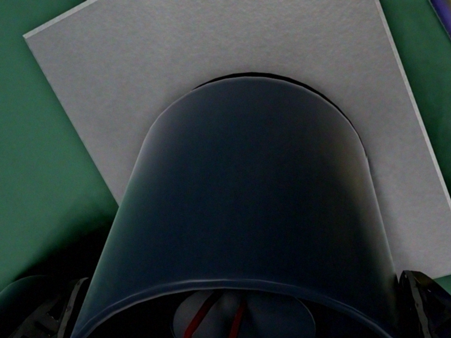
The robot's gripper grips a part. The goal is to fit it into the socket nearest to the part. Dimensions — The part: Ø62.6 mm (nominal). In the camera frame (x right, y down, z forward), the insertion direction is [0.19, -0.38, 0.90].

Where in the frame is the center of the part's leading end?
[251, 175]
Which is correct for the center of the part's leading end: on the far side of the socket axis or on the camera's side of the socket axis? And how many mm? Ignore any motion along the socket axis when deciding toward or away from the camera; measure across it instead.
5.2 mm to the camera's side
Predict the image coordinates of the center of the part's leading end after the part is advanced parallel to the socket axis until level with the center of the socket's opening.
[255, 165]
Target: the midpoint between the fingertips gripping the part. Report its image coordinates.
[242, 253]
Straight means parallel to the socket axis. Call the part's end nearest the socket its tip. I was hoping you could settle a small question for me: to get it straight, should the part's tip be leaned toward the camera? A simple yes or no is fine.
No
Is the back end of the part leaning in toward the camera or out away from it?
away
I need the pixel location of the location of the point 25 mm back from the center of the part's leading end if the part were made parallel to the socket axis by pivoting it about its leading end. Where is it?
[236, 215]
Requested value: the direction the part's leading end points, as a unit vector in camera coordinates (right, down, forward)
[0.07, -0.58, 0.81]
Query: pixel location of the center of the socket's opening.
[255, 182]
